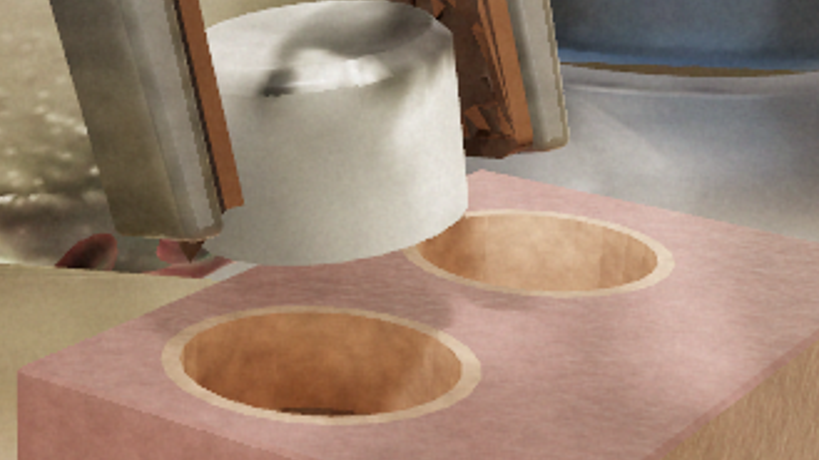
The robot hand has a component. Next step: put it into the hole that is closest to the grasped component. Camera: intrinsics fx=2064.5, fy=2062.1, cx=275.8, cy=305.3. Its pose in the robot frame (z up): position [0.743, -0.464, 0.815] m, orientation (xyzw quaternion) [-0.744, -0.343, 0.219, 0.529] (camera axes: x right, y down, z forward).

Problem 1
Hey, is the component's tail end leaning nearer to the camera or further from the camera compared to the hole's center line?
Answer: nearer
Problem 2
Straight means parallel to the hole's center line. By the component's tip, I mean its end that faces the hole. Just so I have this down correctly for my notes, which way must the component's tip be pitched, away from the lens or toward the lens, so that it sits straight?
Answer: Toward
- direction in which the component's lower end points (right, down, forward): [0.12, 0.92, 0.38]
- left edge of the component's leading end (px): (191, 227)
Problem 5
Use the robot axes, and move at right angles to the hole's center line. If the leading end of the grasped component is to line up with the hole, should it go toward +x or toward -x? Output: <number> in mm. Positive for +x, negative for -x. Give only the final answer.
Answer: 2.4
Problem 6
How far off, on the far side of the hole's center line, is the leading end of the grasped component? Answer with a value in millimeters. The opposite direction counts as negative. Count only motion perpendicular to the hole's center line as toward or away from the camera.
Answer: 3.4
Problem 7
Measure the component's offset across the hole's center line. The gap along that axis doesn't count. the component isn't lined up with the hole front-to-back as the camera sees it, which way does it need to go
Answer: forward, toward the camera
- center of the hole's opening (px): (321, 360)
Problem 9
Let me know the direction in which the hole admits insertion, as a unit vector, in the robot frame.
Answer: [0.00, 0.00, -1.00]
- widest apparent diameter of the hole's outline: 283 px
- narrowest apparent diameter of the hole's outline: 104 px
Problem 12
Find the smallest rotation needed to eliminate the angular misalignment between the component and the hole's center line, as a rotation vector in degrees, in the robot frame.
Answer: [-8, 4, 0]
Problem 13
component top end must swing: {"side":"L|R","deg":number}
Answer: {"side":"R","deg":9}
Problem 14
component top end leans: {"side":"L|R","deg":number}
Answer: {"side":"L","deg":9}
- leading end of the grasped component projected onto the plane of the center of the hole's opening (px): (323, 349)
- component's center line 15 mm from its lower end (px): (313, 79)
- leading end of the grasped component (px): (329, 213)
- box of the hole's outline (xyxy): [179, 311, 461, 416]
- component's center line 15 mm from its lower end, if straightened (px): (336, 77)
